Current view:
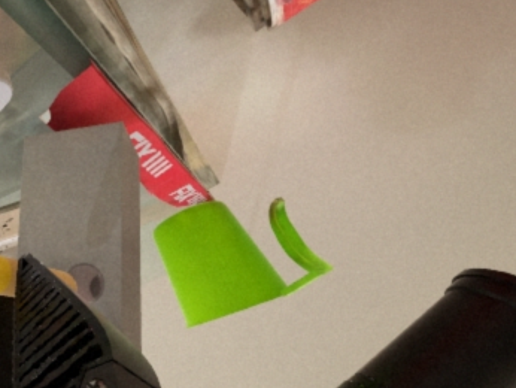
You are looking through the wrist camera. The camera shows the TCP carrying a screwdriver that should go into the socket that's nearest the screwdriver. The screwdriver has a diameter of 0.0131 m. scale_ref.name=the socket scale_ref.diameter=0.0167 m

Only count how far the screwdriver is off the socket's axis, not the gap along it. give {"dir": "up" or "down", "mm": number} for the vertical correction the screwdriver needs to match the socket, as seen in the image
{"dir": "up", "mm": 3.3}

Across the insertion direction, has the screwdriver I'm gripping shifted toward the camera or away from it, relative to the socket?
It has shifted away from the camera.

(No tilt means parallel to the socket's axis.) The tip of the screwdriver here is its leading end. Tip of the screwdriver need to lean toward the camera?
No

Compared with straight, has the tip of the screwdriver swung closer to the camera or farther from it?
closer

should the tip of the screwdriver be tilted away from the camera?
yes
